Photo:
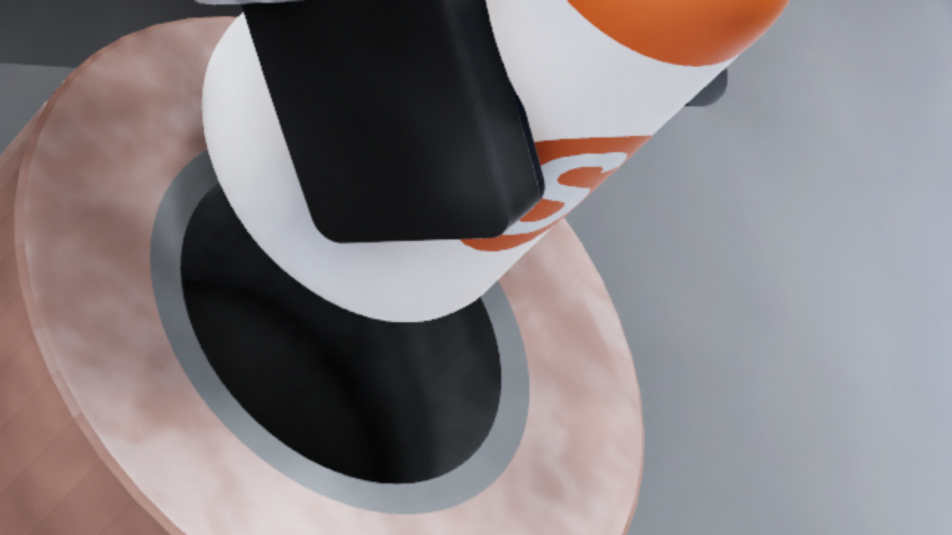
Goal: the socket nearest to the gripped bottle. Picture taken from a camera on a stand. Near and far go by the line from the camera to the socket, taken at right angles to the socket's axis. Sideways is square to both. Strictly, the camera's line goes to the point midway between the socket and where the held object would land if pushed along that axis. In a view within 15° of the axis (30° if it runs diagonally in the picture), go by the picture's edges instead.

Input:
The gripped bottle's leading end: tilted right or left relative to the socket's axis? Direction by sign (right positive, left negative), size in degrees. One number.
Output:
-4

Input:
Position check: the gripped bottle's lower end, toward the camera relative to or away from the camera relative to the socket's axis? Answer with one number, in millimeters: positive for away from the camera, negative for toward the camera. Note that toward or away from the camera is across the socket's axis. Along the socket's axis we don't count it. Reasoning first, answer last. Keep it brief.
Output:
Leading end at [349, 165], socket at [344, 320]
Gap along the axis ≈ 8.0 mm
Pushed straight in, it lands at [306, 210]
Its miss has a component of 51.8 px away from the camera
Scale that way ≈ 7.27 px/mm
Offset = 51.8 / 7.27 = 7.1 mm
So: +7.1

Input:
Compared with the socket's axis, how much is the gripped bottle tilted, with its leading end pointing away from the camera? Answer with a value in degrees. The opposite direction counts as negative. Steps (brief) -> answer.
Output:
If it were straight, the gripped bottle would be seen about 48° from end-on
It's seen about 46° from end-on
Its tail end leans 48 - 46 = 2° toward the camera, so its leading end points away from the camera
So: +2

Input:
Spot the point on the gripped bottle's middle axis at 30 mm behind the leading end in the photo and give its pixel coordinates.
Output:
[533, 8]

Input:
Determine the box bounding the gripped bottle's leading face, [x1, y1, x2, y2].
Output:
[194, 6, 498, 328]

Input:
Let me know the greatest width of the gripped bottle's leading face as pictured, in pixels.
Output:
363 px

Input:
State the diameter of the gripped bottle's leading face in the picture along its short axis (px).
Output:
252 px

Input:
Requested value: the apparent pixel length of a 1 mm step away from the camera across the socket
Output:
7.4

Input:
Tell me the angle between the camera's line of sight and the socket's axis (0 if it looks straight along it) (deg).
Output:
46°
